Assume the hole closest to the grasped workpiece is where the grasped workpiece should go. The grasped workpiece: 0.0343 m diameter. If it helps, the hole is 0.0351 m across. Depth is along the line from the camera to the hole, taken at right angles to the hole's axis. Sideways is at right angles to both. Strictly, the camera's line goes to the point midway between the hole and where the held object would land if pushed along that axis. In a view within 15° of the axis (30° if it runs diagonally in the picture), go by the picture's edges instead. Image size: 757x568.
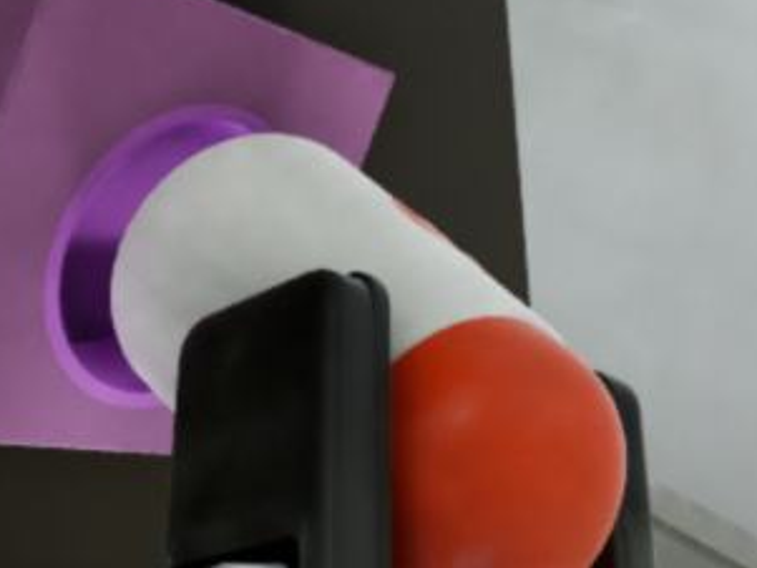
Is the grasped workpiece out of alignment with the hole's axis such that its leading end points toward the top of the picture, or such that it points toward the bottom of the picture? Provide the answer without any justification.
up
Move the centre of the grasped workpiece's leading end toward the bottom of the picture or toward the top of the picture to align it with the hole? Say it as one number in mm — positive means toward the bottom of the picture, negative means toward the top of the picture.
2.5
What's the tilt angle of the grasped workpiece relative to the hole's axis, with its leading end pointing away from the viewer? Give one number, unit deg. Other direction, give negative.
11
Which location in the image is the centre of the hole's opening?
(183, 257)
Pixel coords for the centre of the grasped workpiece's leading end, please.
(242, 265)
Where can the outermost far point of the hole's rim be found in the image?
(269, 303)
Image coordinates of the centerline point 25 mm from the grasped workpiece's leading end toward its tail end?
(347, 359)
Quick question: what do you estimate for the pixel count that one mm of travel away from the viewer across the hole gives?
5.9
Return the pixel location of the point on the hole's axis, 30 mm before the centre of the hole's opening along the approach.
(352, 350)
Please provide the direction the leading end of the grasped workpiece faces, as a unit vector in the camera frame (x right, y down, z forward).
[-0.51, -0.28, 0.81]
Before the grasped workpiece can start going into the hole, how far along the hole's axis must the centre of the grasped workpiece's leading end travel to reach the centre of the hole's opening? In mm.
9.0 mm
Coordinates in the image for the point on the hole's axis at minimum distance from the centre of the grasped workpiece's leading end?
(230, 283)
